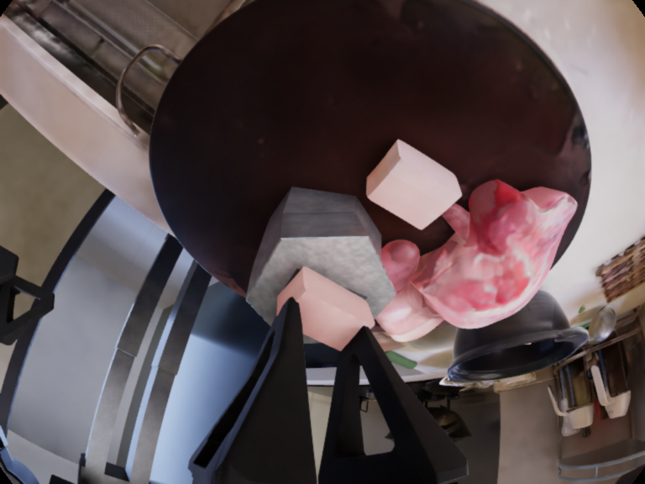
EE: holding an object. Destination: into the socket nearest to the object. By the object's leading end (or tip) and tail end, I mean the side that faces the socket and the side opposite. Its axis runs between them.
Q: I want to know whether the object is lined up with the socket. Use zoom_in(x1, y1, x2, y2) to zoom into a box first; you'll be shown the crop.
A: zoom_in(270, 220, 420, 370)
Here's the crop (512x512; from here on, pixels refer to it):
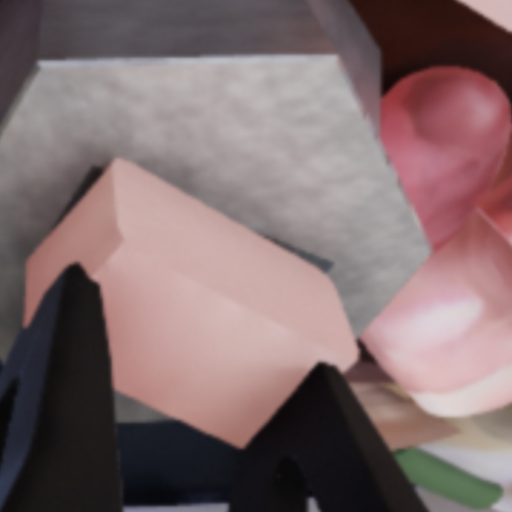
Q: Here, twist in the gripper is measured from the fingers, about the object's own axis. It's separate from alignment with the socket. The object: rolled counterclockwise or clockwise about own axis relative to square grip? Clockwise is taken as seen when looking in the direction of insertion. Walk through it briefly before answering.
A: Across its leading end, its midline runs from (138, 310) to (231, 215)
Square in the fingers, that would run from (148, 314) to (221, 209)
So it's rolled about 10° clockwise
So: clockwise
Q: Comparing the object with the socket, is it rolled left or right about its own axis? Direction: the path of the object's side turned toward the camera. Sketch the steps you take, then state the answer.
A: Across its leading end, its midline runs from (138, 310) to (231, 215)
Matched to the socket, that would run from (146, 313) to (223, 210)
So it's rolled about 8° right
So: right
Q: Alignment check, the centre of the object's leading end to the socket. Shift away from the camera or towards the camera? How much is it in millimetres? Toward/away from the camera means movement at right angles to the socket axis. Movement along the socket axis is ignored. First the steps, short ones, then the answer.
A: Leading end at (183, 264), socket at (183, 268)
Gap along the axis ≈ 2.1 mm
Pushed straight in, it lands at (181, 255)
Its miss has a component of 13.8 px towards the camera
Scale that way ≈ 5.43 px/mm
Offset = 13.8 / 5.43 = 2.5 mm
So: 2.5 mm away
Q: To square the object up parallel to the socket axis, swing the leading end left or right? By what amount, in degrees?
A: 0 degrees
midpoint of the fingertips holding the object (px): (181, 330)
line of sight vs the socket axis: 39 degrees
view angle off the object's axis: 40 degrees
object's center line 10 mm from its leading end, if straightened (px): (191, 311)
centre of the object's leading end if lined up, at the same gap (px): (185, 278)
